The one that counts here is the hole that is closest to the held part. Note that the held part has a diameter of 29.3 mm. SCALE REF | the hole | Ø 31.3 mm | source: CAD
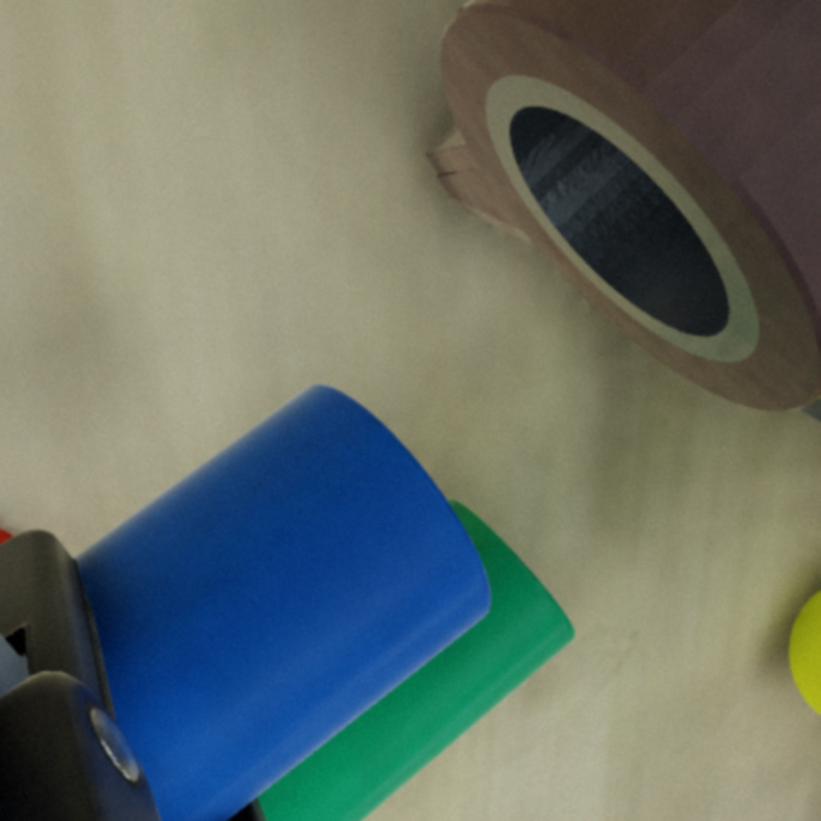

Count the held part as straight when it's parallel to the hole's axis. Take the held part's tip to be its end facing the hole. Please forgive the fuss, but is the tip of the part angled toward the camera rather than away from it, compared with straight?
No

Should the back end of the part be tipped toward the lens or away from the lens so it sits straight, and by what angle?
Away from the lens, 12°

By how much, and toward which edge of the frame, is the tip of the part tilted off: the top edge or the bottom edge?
6° toward the bottom edge

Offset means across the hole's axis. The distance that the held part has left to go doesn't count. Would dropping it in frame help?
No

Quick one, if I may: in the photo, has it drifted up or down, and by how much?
Down, 5.5 mm

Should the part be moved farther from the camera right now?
Yes
